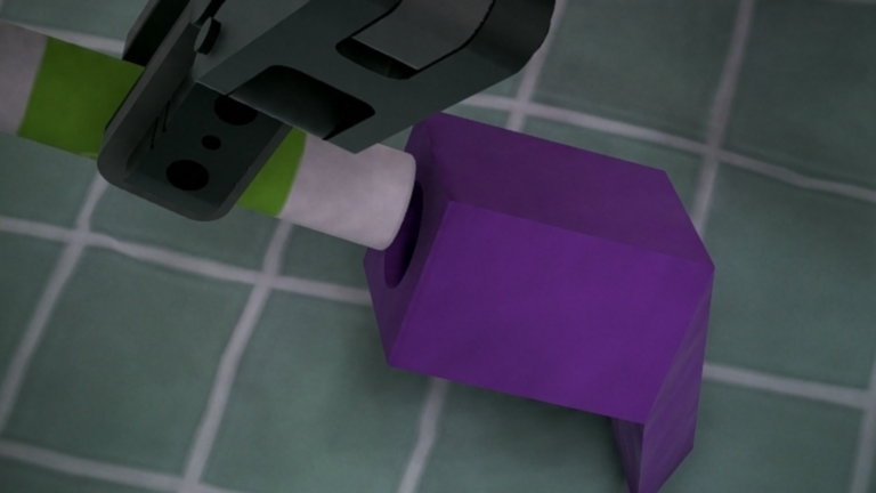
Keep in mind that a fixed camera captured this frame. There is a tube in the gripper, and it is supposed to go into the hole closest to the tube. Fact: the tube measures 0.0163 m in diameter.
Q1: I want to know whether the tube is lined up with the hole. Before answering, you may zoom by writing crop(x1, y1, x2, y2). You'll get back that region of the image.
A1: crop(210, 70, 520, 380)
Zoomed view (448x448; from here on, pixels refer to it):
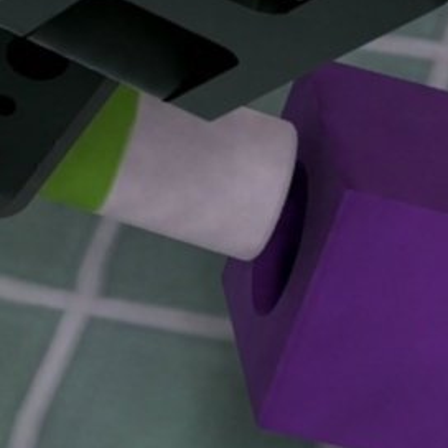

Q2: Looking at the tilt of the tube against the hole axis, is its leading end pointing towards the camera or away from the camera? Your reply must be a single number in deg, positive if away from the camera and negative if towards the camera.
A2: -3

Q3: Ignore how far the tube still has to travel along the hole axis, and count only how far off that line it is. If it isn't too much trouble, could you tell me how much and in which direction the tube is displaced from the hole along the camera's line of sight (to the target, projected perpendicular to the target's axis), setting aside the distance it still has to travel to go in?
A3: 4.2 mm toward the camera

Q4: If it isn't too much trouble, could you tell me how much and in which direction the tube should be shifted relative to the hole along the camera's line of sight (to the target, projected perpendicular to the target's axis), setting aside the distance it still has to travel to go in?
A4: 4.2 mm away from the camera

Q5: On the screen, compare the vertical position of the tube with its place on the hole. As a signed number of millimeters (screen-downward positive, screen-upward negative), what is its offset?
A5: -4.8 mm

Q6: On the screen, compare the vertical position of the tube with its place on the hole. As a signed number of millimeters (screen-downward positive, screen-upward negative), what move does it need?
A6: +4.8 mm
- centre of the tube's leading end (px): (273, 193)
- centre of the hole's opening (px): (279, 238)
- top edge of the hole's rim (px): (298, 159)
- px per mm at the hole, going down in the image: 8.8
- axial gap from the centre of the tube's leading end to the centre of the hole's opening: 3.0 mm
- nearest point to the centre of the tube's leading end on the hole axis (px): (254, 231)
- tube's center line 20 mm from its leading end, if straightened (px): (103, 150)
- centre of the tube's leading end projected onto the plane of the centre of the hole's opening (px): (298, 199)
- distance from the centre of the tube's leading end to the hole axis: 6.3 mm
